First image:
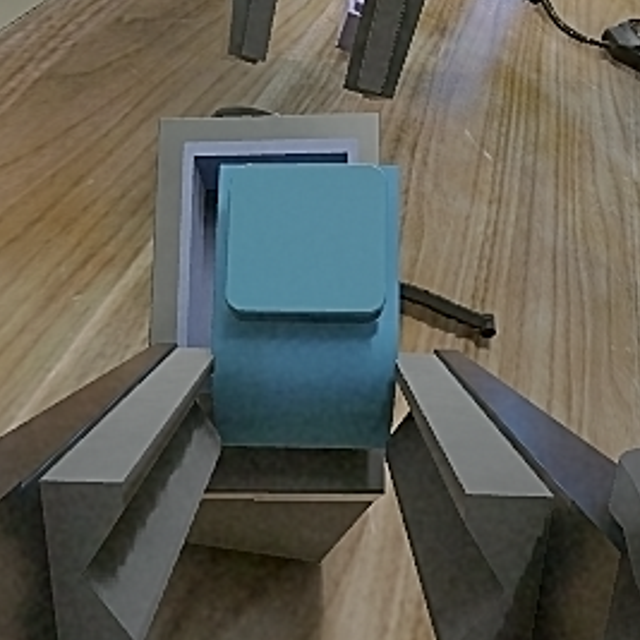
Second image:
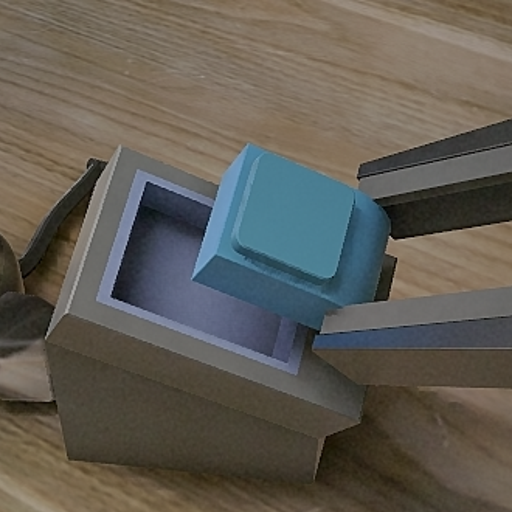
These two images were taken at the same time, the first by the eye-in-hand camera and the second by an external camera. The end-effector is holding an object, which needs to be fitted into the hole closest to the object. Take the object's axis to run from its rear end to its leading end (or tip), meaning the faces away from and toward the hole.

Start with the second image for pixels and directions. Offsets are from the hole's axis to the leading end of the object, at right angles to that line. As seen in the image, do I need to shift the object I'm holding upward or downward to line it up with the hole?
downward
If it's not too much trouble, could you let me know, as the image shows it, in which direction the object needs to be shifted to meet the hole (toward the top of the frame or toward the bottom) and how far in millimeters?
Toward the bottom of the frame, 3.4 mm
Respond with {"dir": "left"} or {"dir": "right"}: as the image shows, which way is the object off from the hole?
{"dir": "right"}
